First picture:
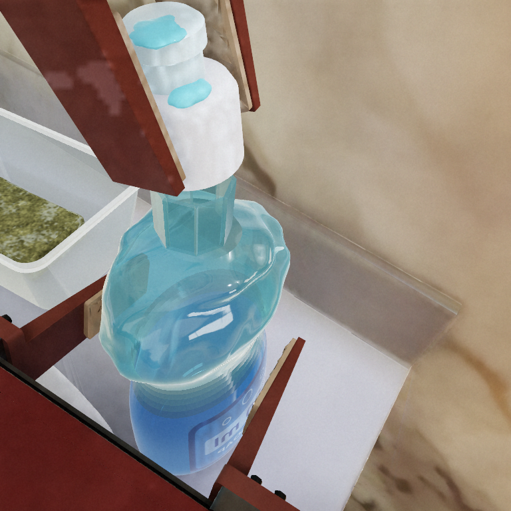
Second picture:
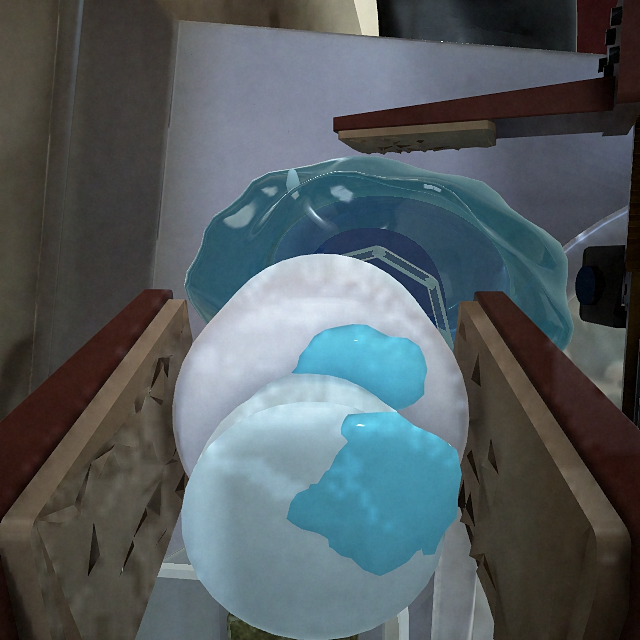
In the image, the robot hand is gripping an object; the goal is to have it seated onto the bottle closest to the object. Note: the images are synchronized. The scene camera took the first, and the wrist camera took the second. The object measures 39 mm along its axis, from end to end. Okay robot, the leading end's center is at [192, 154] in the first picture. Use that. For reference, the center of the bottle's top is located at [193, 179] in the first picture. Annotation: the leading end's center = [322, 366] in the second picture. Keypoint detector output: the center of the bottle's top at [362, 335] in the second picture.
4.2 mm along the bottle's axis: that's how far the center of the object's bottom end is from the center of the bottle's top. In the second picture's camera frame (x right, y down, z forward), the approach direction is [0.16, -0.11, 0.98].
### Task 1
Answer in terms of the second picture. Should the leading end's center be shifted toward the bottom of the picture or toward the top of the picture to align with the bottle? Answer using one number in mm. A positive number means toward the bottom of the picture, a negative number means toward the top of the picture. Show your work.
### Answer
Leading end at [322, 366], bottle at [362, 335]
Gap along the axis ≈ 4.2 mm
Pushed straight on, it lands at [327, 361]
Its miss has a component of 26.3 px toward the bottom of the picture
Scale that way ≈ 6.9 px/mm
Offset = 26.3 / 6.9 = 3.8 mm
=> -3.8

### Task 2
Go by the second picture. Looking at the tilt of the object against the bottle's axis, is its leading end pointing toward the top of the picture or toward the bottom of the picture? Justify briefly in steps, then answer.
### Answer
Leading end at [322, 366]
30 mm back along its center line: [317, 468]
If it were straight, that would be at [268, 433]
The difference has a component of 34.3 px toward the bottom of the picture
At about 11.27 px/mm, that's 34.3 / 11.27 = 3.0 mm
Its tail end leans asin(3.0 / 30) = 6° that way, so its leading end points toward the top of the picture
=> up

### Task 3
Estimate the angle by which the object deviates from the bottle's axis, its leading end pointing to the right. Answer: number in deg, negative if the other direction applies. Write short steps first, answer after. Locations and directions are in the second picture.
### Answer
Leading end at [322, 366]
30 mm back along its center line: [317, 468]
If it were straight, that would be at [268, 433]
The difference has a component of 47.7 px to the right
At about 11.42 px/mm, that's 47.7 / 11.42 = 4.2 mm
Its tail end leans asin(4.2 / 30) = 8° that way, so its leading end points to the left
=> -8
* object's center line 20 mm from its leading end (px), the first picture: [179, 92]
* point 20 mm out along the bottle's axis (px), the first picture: [193, 117]
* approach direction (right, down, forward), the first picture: [-0.12, 0.65, 0.75]
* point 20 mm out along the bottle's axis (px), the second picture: [346, 361]
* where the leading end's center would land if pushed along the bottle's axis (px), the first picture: [192, 166]
